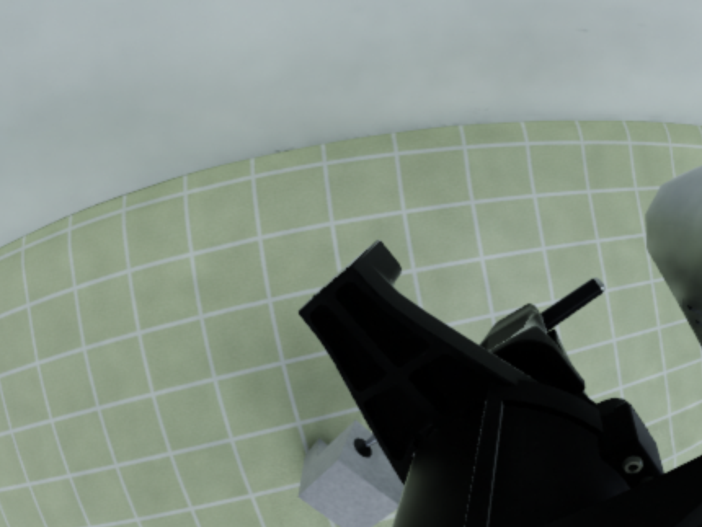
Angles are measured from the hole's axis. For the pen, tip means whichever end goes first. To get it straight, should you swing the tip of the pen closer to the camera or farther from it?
farther

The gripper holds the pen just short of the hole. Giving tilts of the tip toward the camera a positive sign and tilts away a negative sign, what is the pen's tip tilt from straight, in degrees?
+7°

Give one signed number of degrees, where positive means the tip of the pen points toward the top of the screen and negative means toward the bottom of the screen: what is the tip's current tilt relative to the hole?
6
